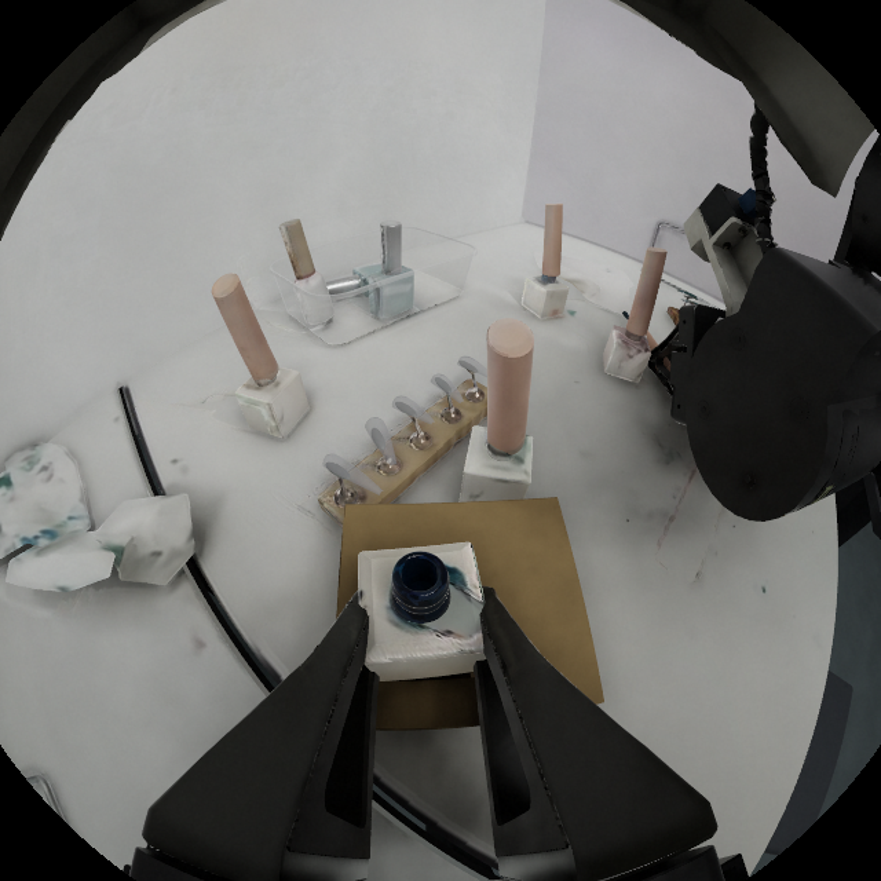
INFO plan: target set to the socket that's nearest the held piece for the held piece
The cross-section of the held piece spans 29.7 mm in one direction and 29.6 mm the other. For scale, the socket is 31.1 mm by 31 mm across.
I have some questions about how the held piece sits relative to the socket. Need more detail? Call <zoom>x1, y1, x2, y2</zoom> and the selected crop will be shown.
<zoom>330, 570, 510, 750</zoom>
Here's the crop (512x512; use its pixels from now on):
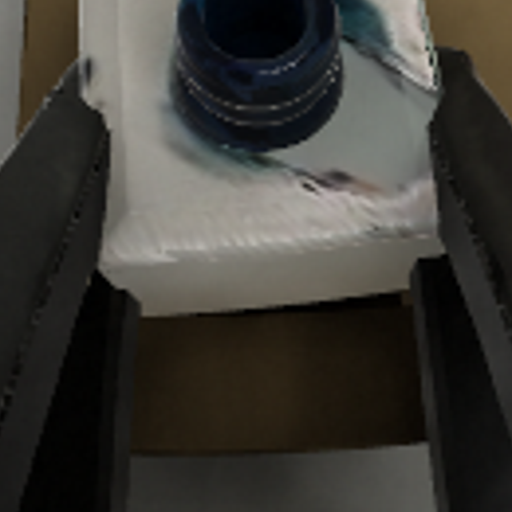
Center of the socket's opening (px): (270, 174)
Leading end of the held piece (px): (266, 174)
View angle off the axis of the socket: 12°
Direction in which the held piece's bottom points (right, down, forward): [-0.02, 0.73, 0.69]
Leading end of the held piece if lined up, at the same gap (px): (270, 171)
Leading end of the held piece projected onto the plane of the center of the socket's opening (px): (266, 177)
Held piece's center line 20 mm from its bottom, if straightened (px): (266, 127)
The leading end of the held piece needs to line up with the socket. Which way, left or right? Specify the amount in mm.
0.4 mm right
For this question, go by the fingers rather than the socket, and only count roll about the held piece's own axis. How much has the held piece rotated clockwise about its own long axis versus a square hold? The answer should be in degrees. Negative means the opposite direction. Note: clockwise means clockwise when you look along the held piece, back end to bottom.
-6
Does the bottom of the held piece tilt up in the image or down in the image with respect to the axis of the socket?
Down
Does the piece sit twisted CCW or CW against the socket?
It sits twisted 4° CCW.
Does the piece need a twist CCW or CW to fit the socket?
It needs a 4° twist CW.
